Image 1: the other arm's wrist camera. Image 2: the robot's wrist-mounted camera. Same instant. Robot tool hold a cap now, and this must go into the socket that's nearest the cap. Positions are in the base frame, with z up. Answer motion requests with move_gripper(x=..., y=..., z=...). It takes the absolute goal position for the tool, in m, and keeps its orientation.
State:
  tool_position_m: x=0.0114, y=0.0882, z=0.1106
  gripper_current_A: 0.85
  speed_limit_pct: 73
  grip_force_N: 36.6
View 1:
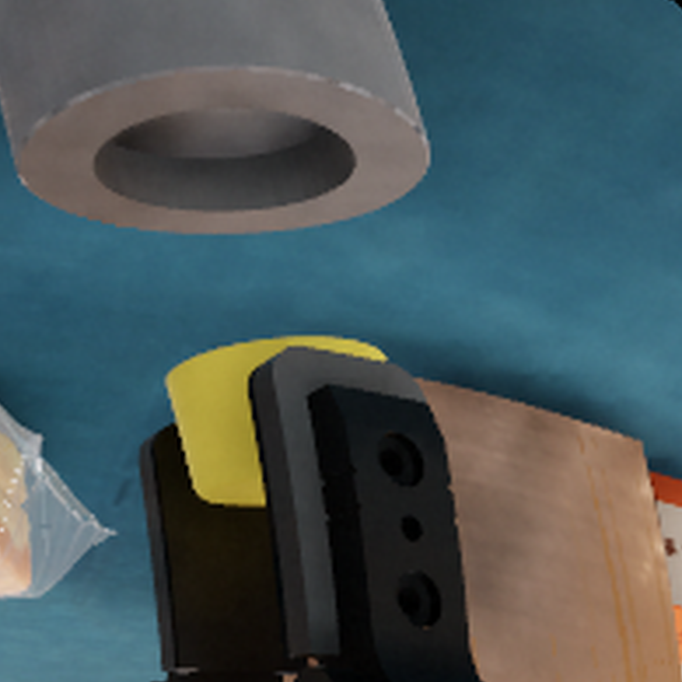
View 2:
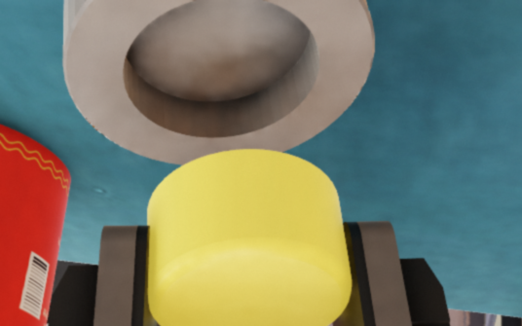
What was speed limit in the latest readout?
73%
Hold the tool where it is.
move_gripper(x=0.0114, y=0.0882, z=0.1106)
